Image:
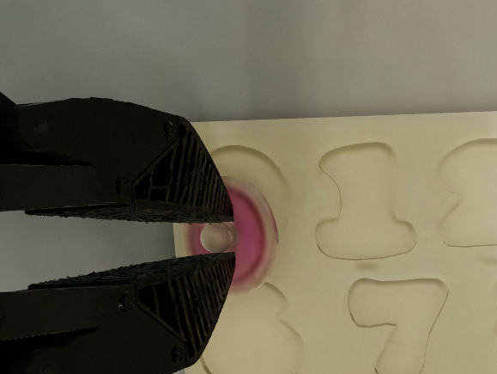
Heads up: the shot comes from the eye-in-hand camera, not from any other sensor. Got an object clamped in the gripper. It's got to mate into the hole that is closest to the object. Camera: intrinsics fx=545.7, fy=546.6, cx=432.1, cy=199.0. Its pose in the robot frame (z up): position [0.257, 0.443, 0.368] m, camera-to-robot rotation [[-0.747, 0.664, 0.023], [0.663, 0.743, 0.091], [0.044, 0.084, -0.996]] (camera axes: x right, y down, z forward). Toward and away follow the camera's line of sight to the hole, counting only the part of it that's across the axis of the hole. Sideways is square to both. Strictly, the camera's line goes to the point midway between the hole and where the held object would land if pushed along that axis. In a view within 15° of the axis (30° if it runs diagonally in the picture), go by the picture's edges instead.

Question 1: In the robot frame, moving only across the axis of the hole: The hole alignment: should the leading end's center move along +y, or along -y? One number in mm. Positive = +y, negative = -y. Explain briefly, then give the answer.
Move toward the bottom of the picture ≈ -10.2 mm, along [0.36, 0.93, 0.00]
Move to the far side ≈ -4.5 mm, along [0.93, -0.36, 0.00]
y: -10.2 × 0.93 + -4.5 × -0.36 = -7.9 mm
Answer: -7.9

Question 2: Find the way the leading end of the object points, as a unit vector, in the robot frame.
[-0.26, 0.19, -0.95]

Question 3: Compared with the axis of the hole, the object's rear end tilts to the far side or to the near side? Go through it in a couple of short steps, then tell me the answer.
If it were straight, the object would be seen about 20° from end-on
It's seen about 38° from end-on
Its rear end leans 38 - 20 = 18° to the far side, so its leading end points to the near side
Answer: far side

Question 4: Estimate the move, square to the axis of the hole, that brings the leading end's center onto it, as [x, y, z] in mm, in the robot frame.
[-7.8, -7.9, 0.0]

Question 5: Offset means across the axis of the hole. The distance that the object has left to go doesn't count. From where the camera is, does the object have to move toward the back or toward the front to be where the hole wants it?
front

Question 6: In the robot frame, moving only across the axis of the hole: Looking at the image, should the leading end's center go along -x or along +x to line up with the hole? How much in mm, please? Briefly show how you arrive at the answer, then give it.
Move toward the bottom of the picture ≈ -10.2 mm, along [0.36, 0.93, 0.00]
Move to the far side ≈ -4.5 mm, along [0.93, -0.36, 0.00]
x: -10.2 × 0.36 + -4.5 × 0.93 = -7.9 mm
Answer: -x, 7.9 mm

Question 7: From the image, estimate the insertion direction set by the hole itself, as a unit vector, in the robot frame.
[0.00, 0.00, -1.00]
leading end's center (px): (231, 235)
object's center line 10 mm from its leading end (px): (213, 240)
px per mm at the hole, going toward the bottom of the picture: 2.6
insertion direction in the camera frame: [-0.04, -0.08, 1.00]
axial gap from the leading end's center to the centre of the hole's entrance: 7.7 mm
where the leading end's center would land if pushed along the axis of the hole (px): (237, 232)
